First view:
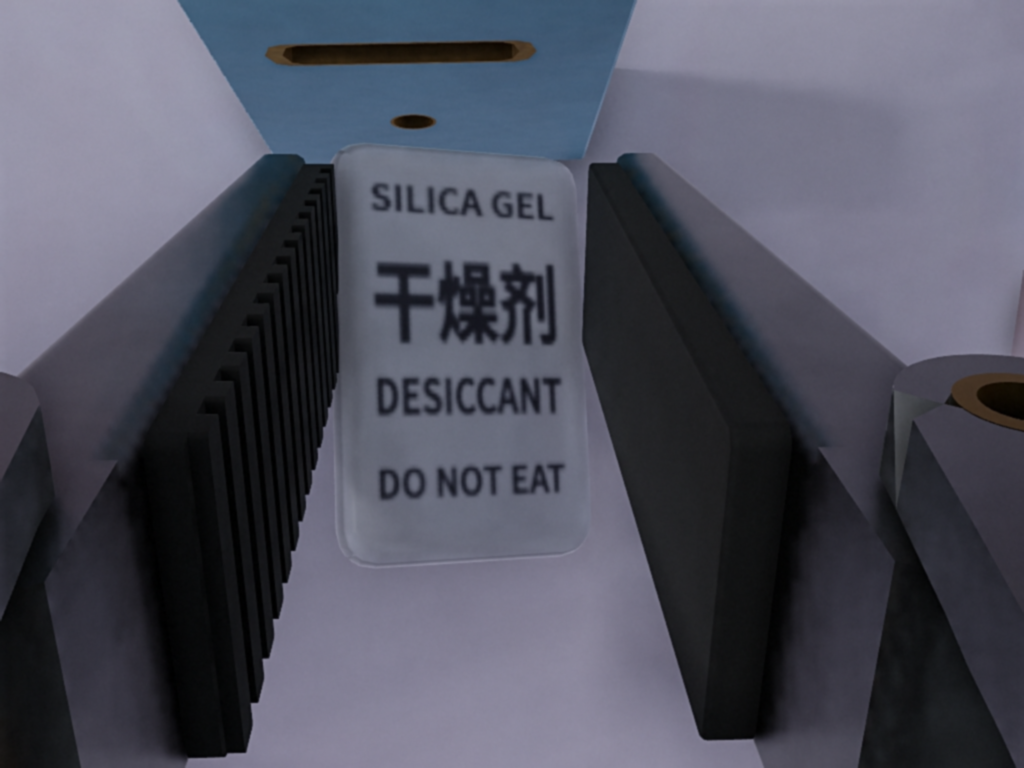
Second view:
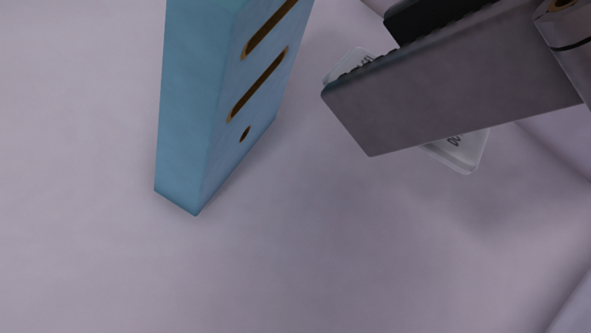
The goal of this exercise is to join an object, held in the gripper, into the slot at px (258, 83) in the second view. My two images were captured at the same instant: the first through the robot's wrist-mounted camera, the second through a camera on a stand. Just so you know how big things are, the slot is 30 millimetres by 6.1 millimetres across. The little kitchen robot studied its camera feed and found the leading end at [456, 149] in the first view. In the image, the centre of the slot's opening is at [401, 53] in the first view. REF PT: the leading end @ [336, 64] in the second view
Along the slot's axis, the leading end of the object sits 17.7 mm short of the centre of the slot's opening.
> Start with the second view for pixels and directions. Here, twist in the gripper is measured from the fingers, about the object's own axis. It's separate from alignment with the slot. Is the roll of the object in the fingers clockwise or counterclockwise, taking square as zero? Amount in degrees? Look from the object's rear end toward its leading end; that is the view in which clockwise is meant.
Clockwise, 18°
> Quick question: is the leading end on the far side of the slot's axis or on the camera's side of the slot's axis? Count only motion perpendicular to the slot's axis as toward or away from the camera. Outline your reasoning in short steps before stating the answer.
The second view: leading end at [336, 64], slot at [258, 83]
The first view: leading end at [456, 149], slot at [401, 53]
Let g be the gap along the axis, d the offset away from the second view's camera, and s the offset downward in the second view
s ≈ -15.7 mm
In the second view it looks 15.4 mm out along the axis: 0.97 g + 0.22 d + 0.01 s = 15.4
In the first view it looks 5.8 mm across the axis (right is positive): 0.7 d - 0.71 s = 5.8
Solving: g = 17.8 mm, d = -7.6 mm
Final answer: Camera's side
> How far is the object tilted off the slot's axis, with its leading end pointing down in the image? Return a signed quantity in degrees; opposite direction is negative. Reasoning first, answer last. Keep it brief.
Leading end at [336, 64]
30 mm back along its center line: [433, 120]
If it were straight, that would be at [432, 121]
The difference has a component of 1.3 px up in the image
At about 3.82 px/mm, that's 1.3 / 3.82 = 0.3 mm
Its rear end leans asin(0.3 / 30) = 1° that way, so its leading end points down in the image
Final answer: +1
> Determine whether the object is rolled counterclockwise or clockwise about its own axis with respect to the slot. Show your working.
Across its leading end, its midline runs from [333, 70] to [339, 57]
Matched to the slot, that would run from [334, 69] to [338, 59]
So it's rolled about 19° clockwise
Final answer: Clockwise
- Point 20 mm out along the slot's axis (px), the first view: [405, 208]
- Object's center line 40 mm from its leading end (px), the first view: [468, 513]
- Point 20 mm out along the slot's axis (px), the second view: [317, 118]
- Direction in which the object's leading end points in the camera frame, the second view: [-0.85, -0.52, 0.11]
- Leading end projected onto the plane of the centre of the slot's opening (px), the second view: [281, 31]
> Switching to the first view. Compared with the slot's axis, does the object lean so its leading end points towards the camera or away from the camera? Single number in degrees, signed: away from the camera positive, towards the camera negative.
+1
